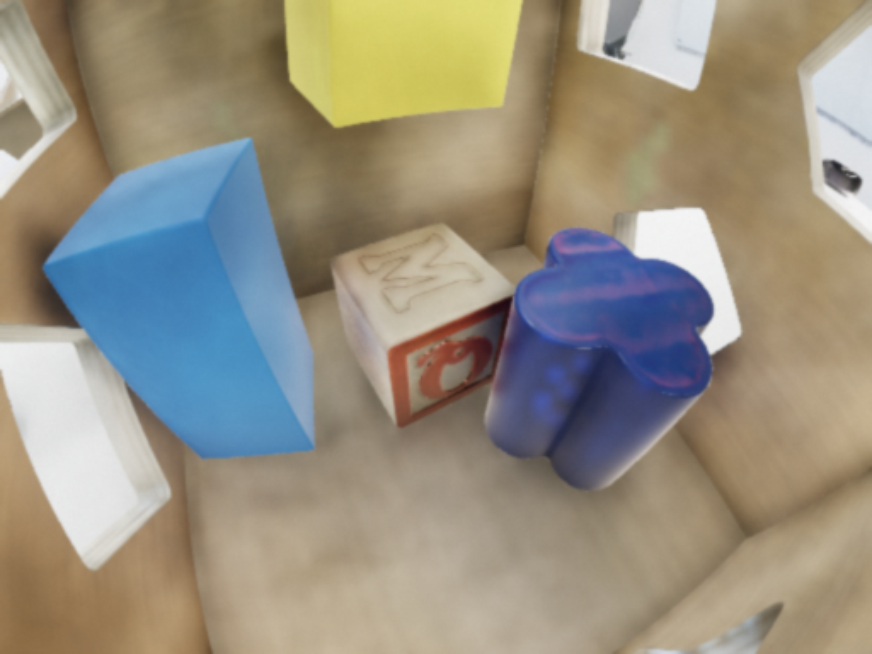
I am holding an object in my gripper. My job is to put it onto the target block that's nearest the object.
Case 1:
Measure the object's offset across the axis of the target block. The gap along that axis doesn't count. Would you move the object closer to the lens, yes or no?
Yes
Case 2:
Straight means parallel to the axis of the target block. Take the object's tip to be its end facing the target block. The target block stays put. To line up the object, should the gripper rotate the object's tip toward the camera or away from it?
Rotate the tip 5° toward the camera.
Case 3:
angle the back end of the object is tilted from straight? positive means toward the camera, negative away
+5°
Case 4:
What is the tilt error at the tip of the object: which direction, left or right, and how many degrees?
Left, 4°
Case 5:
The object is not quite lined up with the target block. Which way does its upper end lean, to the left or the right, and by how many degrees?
To the right, 4°
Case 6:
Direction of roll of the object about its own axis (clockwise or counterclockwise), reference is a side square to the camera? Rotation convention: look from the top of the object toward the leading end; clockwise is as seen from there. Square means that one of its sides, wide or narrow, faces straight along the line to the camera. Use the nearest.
counterclockwise
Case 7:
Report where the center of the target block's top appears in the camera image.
[420, 271]
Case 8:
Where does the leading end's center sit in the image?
[387, 88]
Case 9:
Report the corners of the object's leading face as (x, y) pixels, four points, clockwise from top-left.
[289, 82], [420, 65], [503, 107], [334, 129]
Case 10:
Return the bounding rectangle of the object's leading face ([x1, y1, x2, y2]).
[289, 65, 503, 129]
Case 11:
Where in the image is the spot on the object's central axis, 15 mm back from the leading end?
[391, 10]
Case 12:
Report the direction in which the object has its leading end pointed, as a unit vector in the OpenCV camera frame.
[-0.09, 0.61, 0.79]
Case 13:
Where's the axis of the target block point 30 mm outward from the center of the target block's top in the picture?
[419, 129]
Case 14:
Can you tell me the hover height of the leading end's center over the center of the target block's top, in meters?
0.035 m
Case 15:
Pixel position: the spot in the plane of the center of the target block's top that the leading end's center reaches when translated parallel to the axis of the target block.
[394, 240]
